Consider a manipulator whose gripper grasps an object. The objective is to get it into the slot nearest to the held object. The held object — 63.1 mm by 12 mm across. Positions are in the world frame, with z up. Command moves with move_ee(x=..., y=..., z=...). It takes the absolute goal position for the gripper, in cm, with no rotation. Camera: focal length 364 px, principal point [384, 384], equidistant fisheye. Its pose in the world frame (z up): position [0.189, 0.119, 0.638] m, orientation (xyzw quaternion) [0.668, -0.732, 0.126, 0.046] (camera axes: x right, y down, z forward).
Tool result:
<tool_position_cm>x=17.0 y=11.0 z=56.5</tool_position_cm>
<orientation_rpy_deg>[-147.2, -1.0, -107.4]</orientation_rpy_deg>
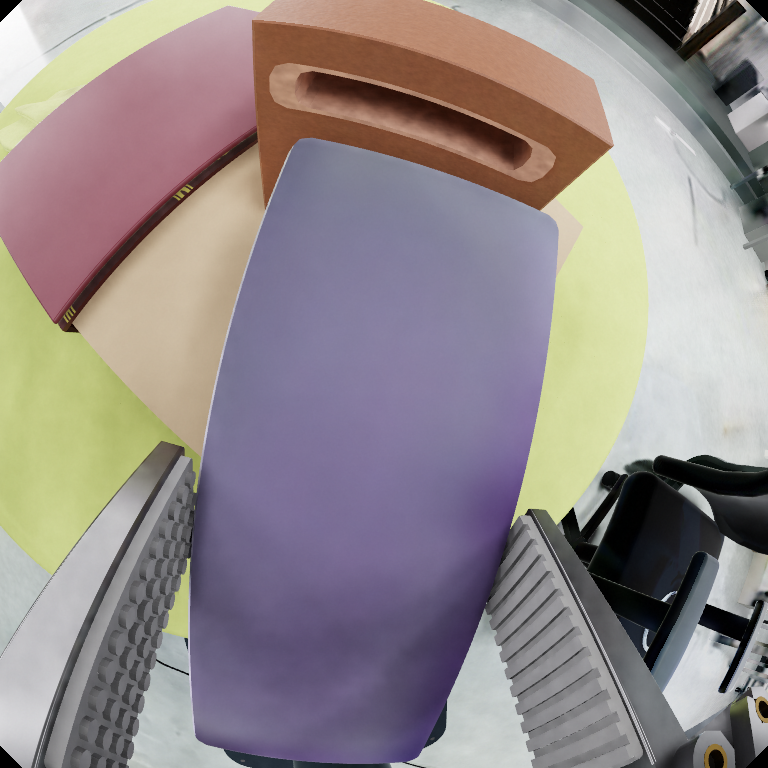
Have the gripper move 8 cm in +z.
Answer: move_ee(x=17.0, y=11.0, z=64.5)

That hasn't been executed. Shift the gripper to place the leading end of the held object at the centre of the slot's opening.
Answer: move_ee(x=19.3, y=11.0, z=56.4)
